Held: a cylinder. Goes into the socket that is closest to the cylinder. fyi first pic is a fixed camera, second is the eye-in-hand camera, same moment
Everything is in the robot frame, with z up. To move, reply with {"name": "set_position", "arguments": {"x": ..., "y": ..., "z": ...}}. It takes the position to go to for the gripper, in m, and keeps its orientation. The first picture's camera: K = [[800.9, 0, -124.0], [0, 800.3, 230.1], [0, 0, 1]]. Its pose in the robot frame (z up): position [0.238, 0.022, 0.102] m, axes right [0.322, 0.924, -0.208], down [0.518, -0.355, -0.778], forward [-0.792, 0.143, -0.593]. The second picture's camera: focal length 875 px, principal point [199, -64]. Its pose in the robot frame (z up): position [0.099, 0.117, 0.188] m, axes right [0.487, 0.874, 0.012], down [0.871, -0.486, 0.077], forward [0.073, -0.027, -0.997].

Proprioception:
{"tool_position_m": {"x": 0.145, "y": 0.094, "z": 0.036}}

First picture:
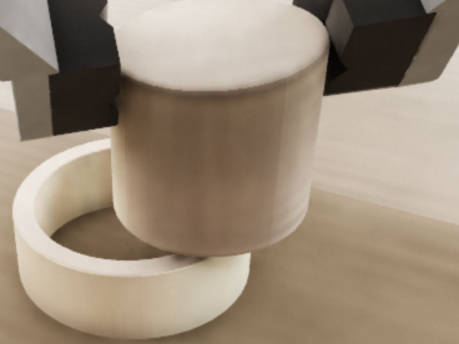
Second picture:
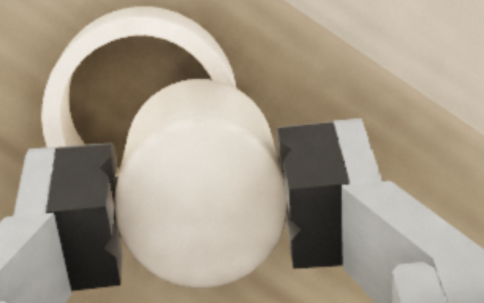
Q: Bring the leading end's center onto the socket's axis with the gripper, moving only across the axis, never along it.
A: {"name": "set_position", "arguments": {"x": 0.134, "y": 0.086, "z": 0.036}}
